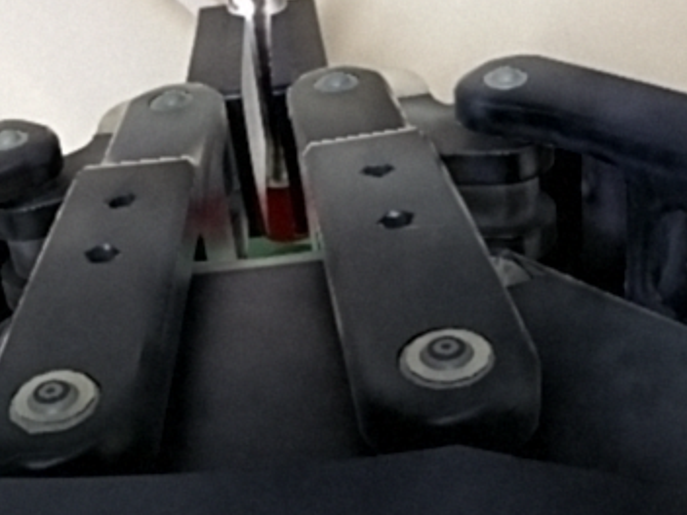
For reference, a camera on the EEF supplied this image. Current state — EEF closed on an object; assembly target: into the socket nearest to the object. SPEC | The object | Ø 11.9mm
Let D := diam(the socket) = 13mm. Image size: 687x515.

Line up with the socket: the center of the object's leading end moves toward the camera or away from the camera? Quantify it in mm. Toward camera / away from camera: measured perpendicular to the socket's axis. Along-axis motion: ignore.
toward, 3.3 mm

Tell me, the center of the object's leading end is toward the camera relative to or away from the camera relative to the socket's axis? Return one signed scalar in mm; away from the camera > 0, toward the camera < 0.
+3.3

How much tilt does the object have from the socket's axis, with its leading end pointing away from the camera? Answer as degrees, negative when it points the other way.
-0.1
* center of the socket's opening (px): (296, 265)
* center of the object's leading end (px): (292, 231)
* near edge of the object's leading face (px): (294, 249)
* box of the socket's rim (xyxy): [257, 243, 335, 288]
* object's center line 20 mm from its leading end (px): (275, 126)
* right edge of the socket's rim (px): (335, 259)
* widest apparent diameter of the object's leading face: 70 px
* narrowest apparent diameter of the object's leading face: 37 px
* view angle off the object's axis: 57.8°
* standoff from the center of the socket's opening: 4.8 mm
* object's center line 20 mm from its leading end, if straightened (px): (276, 126)
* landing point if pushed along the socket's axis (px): (295, 254)
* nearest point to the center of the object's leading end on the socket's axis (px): (293, 241)
